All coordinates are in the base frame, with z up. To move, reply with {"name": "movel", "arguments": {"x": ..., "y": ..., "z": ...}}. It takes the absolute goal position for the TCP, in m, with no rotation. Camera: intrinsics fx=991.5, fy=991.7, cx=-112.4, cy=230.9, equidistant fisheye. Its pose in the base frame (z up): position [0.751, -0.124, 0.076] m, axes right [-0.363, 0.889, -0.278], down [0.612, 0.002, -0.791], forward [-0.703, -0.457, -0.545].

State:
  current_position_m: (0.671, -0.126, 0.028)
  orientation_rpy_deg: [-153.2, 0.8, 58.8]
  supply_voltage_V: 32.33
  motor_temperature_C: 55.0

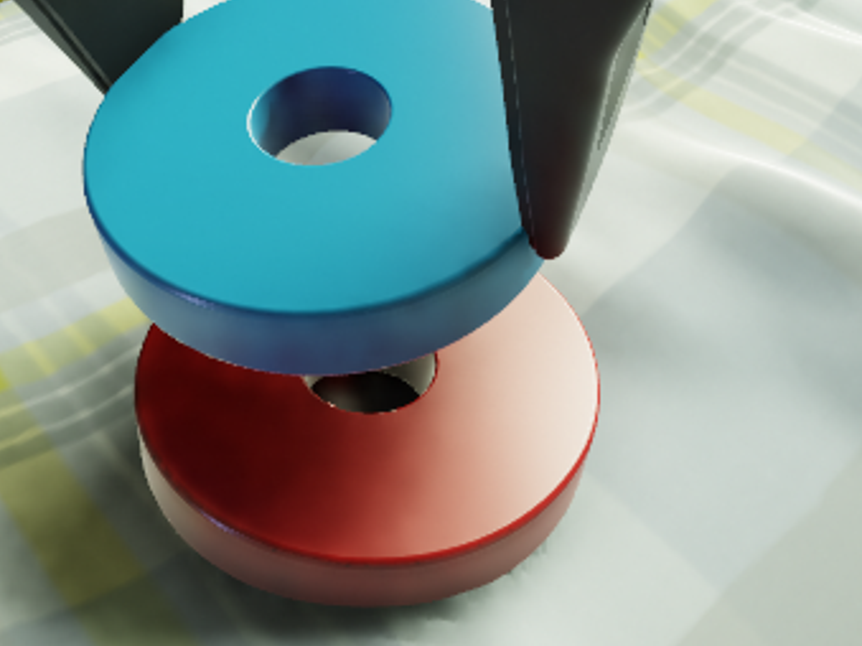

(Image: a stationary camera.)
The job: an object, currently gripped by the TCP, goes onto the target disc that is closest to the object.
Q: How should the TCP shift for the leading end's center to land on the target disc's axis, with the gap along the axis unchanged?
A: {"name": "movel", "arguments": {"x": 0.682, "y": -0.122, "z": 0.028}}
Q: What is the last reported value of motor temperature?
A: 55.0 C
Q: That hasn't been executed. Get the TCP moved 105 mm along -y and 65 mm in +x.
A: {"name": "movel", "arguments": {"x": 0.736, "y": -0.231, "z": 0.028}}
